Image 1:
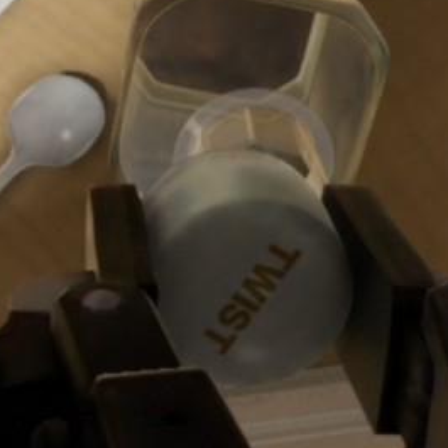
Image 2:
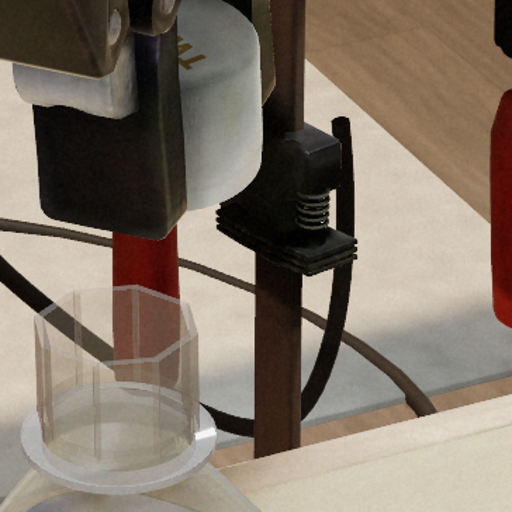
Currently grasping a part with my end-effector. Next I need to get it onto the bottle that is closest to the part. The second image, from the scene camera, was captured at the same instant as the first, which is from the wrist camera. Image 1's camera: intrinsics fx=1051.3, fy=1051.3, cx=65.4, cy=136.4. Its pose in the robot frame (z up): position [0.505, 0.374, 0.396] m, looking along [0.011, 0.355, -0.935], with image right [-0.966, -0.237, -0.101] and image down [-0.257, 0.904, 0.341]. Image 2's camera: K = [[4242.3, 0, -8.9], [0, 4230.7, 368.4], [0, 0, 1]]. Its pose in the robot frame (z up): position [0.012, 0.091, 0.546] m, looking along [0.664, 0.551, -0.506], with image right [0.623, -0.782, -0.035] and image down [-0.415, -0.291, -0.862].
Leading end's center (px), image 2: [160, 153]
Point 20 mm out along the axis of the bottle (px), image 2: [112, 213]

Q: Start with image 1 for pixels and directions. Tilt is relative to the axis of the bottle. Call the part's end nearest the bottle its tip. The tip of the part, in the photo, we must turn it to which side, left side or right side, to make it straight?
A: right

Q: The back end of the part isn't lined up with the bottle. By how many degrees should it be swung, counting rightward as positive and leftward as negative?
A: -6°
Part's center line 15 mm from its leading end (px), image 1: [241, 279]
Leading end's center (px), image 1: [226, 241]
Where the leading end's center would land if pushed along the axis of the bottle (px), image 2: [163, 308]
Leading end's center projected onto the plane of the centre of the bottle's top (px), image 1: [220, 176]
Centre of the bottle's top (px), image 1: [259, 203]

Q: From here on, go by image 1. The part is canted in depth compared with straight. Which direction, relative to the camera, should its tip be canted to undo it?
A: Toward the camera

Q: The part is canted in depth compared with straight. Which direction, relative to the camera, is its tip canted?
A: Away from the camera
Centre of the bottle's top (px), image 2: [115, 324]

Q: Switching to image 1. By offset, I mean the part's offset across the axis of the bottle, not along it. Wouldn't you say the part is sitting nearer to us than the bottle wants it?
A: Yes

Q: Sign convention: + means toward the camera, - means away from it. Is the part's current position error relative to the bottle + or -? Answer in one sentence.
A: The error is +.

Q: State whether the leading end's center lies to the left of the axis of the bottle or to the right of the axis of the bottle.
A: Left

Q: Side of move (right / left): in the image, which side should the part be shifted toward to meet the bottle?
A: Right

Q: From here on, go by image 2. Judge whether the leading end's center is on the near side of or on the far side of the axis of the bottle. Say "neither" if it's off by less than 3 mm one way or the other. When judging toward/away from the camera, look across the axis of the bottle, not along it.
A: Far side

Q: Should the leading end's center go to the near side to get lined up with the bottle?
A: Yes
